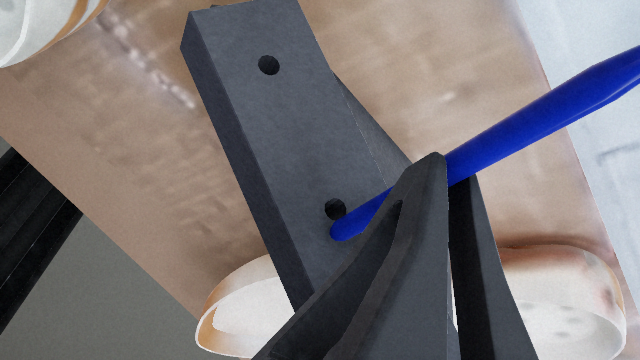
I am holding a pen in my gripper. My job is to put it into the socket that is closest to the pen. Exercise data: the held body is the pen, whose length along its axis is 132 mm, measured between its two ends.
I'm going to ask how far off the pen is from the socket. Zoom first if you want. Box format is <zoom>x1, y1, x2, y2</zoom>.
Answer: <zoom>270, 180, 400, 310</zoom>
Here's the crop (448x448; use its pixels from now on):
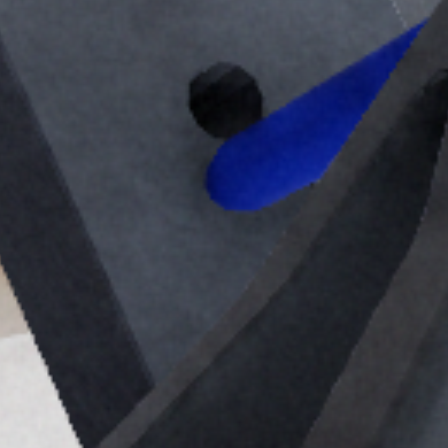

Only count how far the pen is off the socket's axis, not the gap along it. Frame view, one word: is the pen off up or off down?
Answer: down

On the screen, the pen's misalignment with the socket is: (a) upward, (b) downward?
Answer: (b) downward

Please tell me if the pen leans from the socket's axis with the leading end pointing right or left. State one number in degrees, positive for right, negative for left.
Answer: -4
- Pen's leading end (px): (229, 182)
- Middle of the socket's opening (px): (226, 101)
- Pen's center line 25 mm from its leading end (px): (349, 115)
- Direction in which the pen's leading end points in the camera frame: [-0.42, 0.33, 0.84]
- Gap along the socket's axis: 1 mm
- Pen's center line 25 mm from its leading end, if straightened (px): (334, 119)
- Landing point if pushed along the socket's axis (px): (226, 185)
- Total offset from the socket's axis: 9 mm
